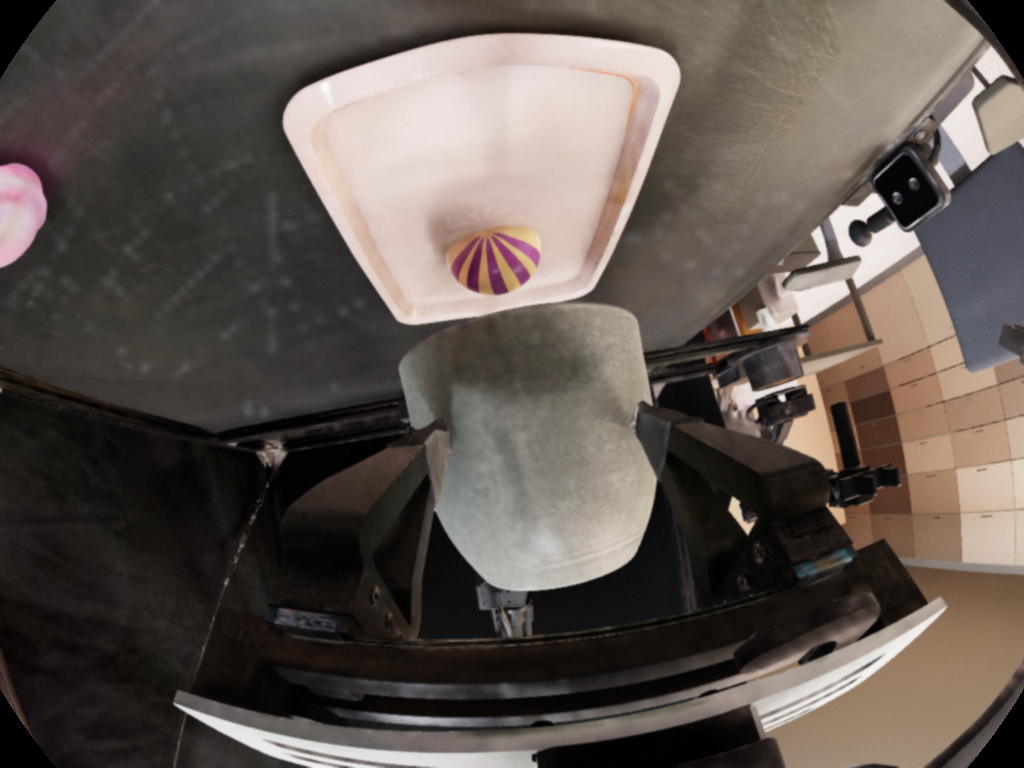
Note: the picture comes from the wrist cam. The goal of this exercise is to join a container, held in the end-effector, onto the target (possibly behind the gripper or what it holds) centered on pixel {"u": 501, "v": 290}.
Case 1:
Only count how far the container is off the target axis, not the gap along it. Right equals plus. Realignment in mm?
-3.3 mm
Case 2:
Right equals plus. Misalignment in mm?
3.3 mm
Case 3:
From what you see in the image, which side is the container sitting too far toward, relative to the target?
The right
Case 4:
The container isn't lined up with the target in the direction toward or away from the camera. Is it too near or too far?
Too near
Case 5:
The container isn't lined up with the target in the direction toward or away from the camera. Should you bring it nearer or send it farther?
Farther
